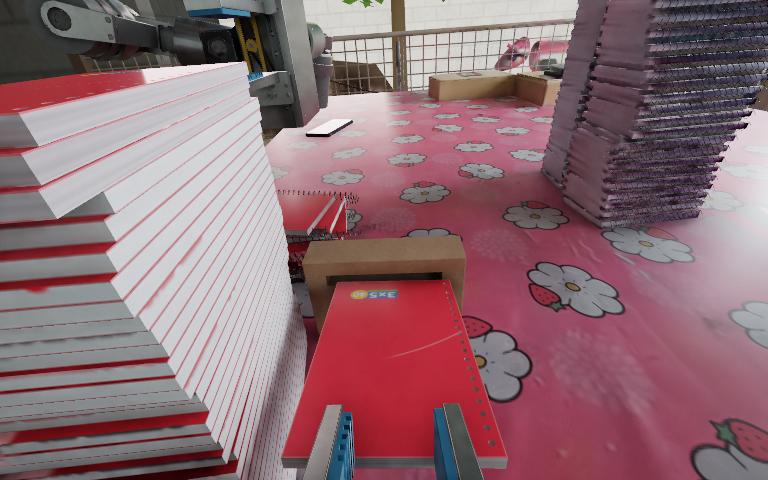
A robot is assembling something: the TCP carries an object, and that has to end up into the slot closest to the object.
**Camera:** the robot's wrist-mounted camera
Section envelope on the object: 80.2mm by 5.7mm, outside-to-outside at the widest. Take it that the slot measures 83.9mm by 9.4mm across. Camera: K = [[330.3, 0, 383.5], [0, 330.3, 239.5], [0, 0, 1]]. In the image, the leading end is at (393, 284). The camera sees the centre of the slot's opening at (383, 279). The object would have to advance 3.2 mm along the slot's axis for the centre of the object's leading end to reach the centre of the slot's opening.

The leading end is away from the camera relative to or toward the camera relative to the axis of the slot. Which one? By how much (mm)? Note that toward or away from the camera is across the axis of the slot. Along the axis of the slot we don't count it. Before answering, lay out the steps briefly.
Leading end at (393, 284), slot at (383, 279)
Gap along the axis ≈ 3.2 mm
Pushed straight in, it lands at (393, 281)
Its miss has a component of 2.1 px away from the camera
Scale that way ≈ 1.08 px/mm
Offset = 2.1 / 1.08 = 1.9 mm
Final answer: away, 1.9 mm
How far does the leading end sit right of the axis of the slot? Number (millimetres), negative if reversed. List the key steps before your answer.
Leading end at (393, 284), slot at (383, 279)
Gap along the axis ≈ 3.2 mm
Pushed straight in, it lands at (393, 281)
Its miss has a component of 9.5 px right
Scale that way ≈ 1.38 px/mm
Offset = 9.5 / 1.38 = 6.9 mm
Final answer: +6.9
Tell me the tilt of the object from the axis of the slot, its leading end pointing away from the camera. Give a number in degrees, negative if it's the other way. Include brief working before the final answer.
Leading end at (393, 284)
50 mm back along its center line: (393, 327)
If it were straight, that would be at (392, 338)
The difference has a component of 10.6 px toward the camera
At about 1.2 px/mm, that's 10.6 / 1.2 = 8.8 mm
Its tail end leans asin(8.8 / 50) = 10° that way, so its leading end points away from the camera
Final answer: +10
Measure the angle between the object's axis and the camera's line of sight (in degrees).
29°
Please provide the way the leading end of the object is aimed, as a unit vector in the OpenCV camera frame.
[0.03, -0.37, 0.93]
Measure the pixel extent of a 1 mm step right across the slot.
1.4
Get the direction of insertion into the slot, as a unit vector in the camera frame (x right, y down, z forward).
[0.03, -0.53, 0.85]
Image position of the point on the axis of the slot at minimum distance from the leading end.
(383, 281)
